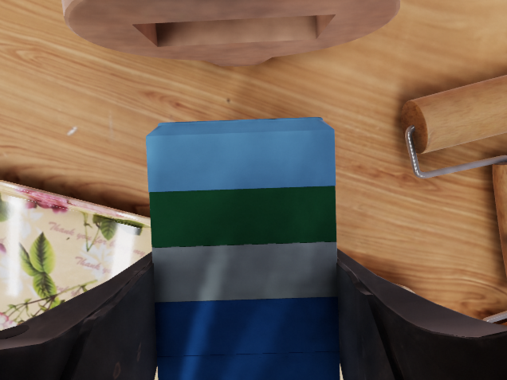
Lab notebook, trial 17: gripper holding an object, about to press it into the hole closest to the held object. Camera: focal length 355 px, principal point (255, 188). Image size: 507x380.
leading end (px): (241, 124)
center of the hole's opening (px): (235, 32)
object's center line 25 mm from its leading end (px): (243, 189)
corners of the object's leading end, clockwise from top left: (153, 122), (326, 116), (313, 126), (172, 131)
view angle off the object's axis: 82.2°
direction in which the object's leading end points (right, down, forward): [-0.03, -1.00, -0.04]
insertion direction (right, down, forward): [-0.05, -0.98, -0.18]
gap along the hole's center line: 33.3 mm
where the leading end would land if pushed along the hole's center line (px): (236, 32)
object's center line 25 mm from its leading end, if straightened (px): (245, 188)

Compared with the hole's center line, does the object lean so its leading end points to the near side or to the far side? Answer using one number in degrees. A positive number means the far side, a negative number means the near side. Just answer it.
7.6

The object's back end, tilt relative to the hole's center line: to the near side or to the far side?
near side

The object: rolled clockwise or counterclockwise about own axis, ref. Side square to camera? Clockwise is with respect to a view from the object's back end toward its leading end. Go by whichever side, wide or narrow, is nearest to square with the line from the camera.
counterclockwise

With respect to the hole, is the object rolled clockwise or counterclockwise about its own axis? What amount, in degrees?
1.2° counterclockwise
